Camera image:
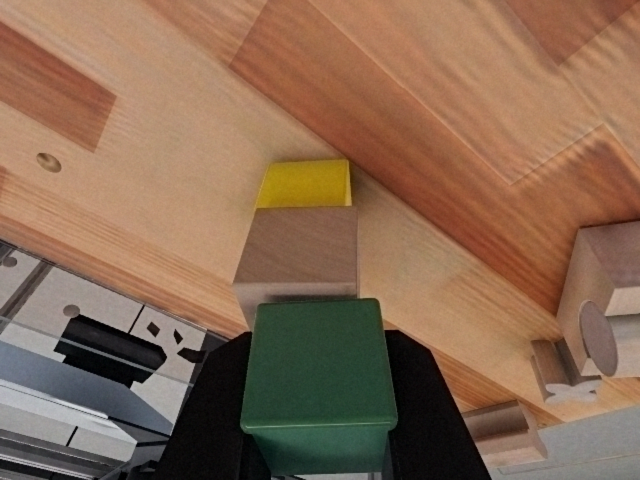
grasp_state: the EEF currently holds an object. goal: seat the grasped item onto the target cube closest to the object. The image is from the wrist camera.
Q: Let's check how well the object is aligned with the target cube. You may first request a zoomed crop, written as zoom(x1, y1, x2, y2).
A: zoom(130, 190, 420, 480)
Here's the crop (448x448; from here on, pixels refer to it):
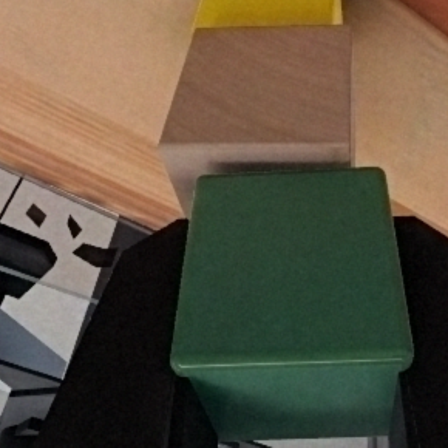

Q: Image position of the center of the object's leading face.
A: [295, 221]

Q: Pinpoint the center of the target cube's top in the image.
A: [263, 203]

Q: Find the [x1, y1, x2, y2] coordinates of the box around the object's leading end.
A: [194, 162, 385, 269]

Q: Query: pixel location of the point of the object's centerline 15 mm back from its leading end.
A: [296, 308]

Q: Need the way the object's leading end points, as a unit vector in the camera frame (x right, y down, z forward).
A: [-0.01, -0.68, 0.73]

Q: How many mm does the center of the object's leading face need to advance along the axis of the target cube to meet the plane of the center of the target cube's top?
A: 2 mm

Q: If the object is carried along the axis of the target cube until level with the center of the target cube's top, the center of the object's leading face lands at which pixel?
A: [296, 212]

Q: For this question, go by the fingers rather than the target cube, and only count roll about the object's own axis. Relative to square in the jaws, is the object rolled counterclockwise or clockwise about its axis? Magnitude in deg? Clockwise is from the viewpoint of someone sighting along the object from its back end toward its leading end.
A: 0°

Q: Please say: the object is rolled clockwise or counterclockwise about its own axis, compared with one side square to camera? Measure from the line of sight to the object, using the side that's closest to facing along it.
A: Counterclockwise

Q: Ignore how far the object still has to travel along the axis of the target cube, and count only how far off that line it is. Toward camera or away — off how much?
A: 2 mm away from the camera.

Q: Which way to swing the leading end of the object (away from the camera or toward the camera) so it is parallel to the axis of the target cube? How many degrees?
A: 2° toward

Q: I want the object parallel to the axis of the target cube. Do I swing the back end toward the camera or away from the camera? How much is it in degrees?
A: 2° away

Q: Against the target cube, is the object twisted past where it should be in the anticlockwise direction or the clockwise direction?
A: clockwise

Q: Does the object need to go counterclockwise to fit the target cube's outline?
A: Yes

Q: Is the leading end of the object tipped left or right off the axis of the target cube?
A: Left

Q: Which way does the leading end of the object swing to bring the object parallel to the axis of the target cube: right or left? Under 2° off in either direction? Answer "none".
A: Right

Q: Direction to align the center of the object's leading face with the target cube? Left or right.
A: Left

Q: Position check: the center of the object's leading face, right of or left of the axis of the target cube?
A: Right
